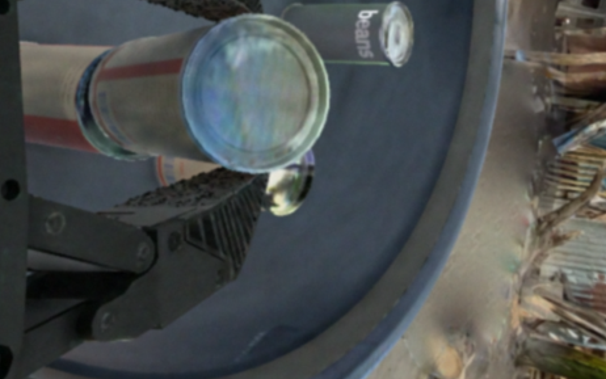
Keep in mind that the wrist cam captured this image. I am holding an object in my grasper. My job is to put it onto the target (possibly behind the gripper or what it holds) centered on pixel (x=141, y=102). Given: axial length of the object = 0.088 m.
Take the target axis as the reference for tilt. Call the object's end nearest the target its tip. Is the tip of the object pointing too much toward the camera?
No

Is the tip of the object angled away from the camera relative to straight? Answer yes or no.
yes

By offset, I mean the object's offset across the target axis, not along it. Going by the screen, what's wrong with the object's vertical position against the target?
It's high

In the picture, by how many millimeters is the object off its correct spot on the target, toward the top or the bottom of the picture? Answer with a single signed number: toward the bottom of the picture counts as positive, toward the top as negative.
-3.4 mm

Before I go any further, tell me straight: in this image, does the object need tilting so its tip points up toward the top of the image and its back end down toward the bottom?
Yes

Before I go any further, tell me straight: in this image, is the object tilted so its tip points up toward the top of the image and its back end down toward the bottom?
No
